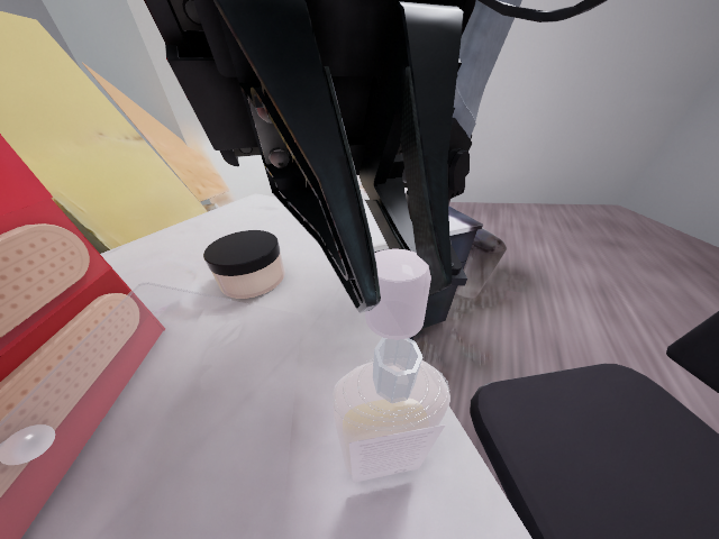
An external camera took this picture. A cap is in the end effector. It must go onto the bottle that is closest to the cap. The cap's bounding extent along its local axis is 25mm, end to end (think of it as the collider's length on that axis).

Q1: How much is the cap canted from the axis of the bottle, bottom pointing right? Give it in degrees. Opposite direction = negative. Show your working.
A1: Bottom at (394, 316)
20 mm back along its center line: (396, 271)
If it were straight, that would be at (400, 274)
The difference has a component of 4.3 px left
At about 3.21 px/mm, that's 4.3 / 3.21 = 1.3 mm
Its top leans asin(1.3 / 20) = 4° that way, so its bottom points right
Answer: 4
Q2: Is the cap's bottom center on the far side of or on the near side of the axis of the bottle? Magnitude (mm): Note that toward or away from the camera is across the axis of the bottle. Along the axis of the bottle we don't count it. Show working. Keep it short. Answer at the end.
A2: Bottom at (394, 316), bottle at (398, 353)
Gap along the axis ≈ 7.1 mm
Pushed straight on, it lands at (392, 329)
Its miss has a component of 22.2 px to the far side
Scale that way ≈ 2.28 px/mm
Offset = 22.2 / 2.28 = 9.7 mm
Answer: 9.7 mm to the far side
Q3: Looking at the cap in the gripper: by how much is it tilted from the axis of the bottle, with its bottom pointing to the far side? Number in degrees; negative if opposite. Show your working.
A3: Bottom at (394, 316)
20 mm back along its center line: (396, 271)
If it were straight, that would be at (400, 274)
The difference has a component of 2.6 px to the far side
At about 1.92 px/mm, that's 2.6 / 1.92 = 1.4 mm
Its top leans asin(1.4 / 20) = 4° that way, so its bottom points to the near side
Answer: -4
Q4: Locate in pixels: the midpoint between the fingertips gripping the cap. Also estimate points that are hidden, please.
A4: (405, 291)
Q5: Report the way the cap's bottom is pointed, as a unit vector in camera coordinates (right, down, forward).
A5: [0.05, 0.84, 0.53]
